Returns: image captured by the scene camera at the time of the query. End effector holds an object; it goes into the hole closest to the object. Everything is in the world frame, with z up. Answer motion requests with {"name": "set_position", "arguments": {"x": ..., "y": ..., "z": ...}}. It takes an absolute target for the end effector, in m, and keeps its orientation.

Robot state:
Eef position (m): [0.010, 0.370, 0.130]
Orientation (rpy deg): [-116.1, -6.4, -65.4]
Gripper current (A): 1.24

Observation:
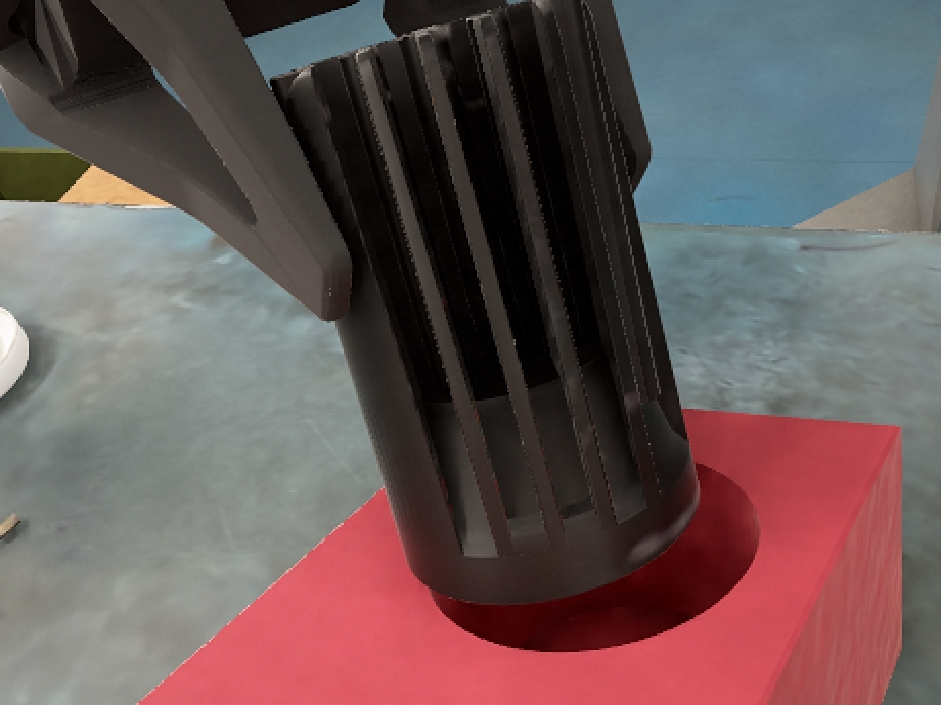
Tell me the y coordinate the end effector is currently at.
0.370 m
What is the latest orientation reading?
[-116.1, -6.4, -65.4]
